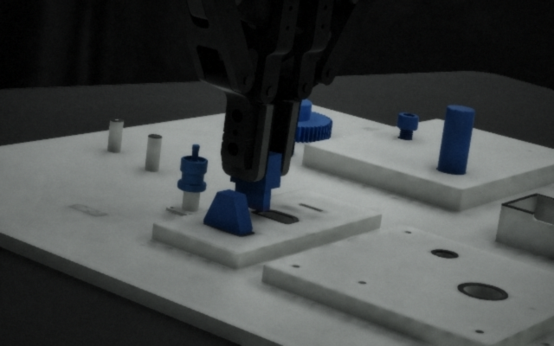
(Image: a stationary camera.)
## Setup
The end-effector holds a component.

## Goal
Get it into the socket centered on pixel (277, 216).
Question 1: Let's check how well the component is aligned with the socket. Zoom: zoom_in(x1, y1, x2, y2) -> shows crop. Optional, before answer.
zoom_in(200, 160, 330, 290)
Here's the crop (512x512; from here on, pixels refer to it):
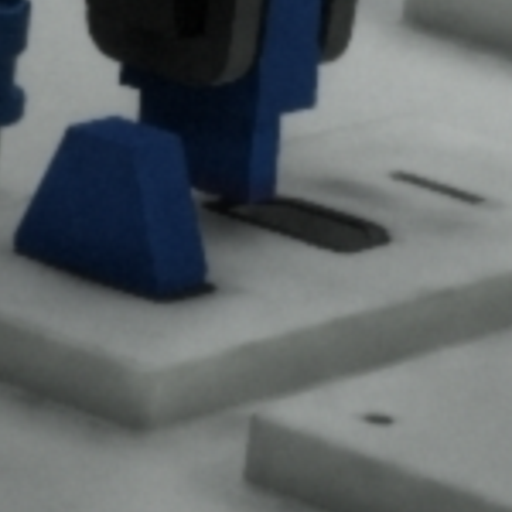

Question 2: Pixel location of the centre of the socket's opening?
[304, 220]

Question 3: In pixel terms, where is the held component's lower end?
[210, 185]

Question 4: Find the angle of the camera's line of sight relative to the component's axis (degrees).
77 degrees

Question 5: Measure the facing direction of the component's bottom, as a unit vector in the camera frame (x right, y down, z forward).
[-0.08, 0.98, 0.20]

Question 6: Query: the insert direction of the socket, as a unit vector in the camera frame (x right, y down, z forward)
[-0.12, 0.96, 0.25]

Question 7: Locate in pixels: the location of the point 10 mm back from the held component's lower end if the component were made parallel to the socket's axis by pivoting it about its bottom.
[219, 106]

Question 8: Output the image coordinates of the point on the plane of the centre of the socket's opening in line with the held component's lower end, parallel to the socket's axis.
[207, 209]

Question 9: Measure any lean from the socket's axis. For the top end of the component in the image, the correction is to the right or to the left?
right

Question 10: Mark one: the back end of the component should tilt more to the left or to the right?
right

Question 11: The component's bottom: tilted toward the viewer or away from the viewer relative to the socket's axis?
toward

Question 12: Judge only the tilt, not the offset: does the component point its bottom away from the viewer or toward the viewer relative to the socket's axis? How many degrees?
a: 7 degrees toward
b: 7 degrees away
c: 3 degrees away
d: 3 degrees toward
d

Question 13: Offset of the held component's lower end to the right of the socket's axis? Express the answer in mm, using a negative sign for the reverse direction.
-11.9

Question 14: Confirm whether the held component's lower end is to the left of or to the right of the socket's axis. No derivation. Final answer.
left
